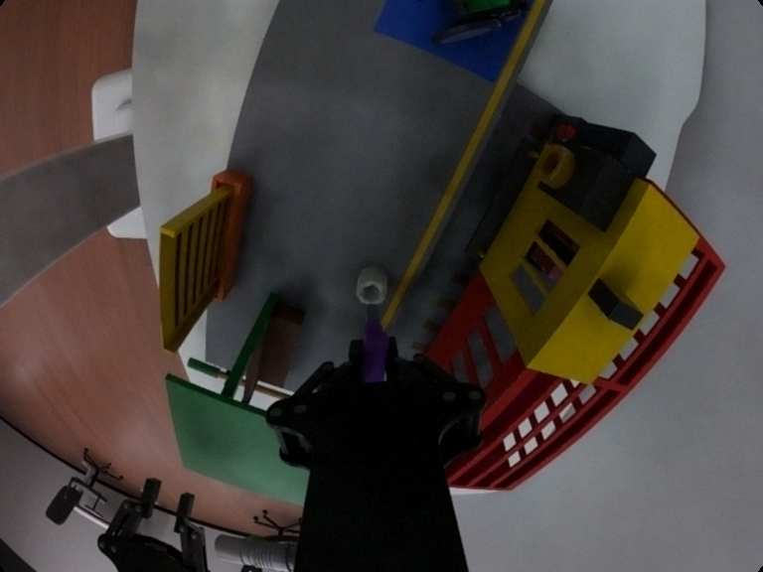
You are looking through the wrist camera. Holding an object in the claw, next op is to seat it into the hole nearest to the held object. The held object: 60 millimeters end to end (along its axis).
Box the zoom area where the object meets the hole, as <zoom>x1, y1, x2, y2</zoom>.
<zoom>320, 260, 430, 370</zoom>
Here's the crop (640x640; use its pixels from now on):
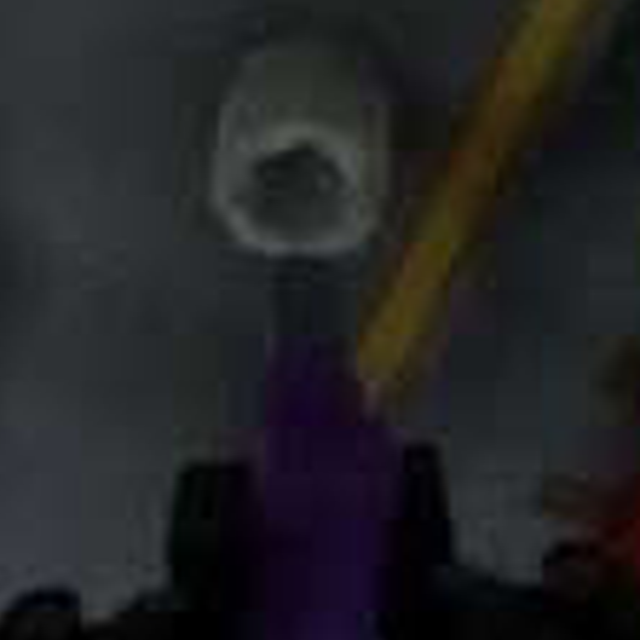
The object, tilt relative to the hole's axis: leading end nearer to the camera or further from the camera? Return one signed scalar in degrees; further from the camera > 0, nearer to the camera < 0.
1
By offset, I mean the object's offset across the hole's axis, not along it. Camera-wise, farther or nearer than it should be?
Nearer
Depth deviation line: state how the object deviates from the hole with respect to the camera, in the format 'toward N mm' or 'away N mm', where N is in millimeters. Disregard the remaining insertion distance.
toward 7 mm
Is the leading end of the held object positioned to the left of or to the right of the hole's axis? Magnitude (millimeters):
Right, 1 mm
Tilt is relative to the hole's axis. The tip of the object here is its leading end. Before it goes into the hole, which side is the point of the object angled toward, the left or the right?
It's angled toward the left.
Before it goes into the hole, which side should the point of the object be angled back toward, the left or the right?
It should be angled back toward the right.
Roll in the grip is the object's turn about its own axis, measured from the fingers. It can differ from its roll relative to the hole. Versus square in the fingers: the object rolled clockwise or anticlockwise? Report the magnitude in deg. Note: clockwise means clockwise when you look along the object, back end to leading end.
Clockwise, 10°
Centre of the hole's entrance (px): [299, 194]
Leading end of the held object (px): [302, 271]
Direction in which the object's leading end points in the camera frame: [-0.05, -0.50, 0.86]
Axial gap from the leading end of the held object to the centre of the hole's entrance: 28 mm
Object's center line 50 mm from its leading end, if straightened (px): [284, 563]
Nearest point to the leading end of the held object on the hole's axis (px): [290, 319]
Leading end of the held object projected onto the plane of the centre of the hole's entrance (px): [310, 149]
